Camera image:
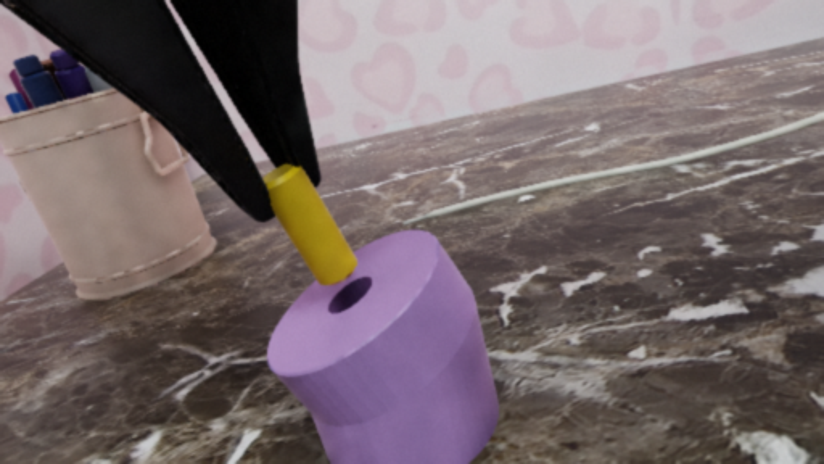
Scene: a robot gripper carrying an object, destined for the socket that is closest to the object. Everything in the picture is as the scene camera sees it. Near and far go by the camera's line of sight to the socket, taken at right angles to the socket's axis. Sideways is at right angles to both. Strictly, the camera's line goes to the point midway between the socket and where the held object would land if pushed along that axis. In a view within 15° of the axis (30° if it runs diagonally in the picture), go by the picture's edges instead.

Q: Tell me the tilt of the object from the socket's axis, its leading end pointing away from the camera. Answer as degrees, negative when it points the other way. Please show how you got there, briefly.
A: If it were straight, the object would be seen about 70° from end-on
It's seen about 65° from end-on
Its rear end leans 70 - 65 = 5° toward the camera, so its leading end points away from the camera
Answer: 5
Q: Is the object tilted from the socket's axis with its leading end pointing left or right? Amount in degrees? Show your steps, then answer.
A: Leading end at (339, 273)
30 mm back along its center line: (281, 179)
If it were straight, that would be at (270, 184)
The difference has a component of 12.0 px right
At about 4.08 px/mm, that's 12.0 / 4.08 = 2.9 mm
Its rear end leans asin(2.9 / 30) = 6° that way, so its leading end points left
Answer: Left, 6 degrees
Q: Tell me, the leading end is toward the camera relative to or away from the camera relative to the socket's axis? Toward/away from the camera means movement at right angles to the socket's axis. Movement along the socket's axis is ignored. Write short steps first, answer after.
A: Leading end at (339, 273), socket at (350, 294)
Gap along the axis ≈ 8.2 mm
Pushed straight in, it lands at (357, 296)
Its miss has a component of 5.6 px toward the camera
Scale that way ≈ 1.39 px/mm
Offset = 5.6 / 1.39 = 4.0 mm
Answer: Toward
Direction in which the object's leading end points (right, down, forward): [0.42, 0.80, 0.42]
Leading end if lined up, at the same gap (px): (332, 272)
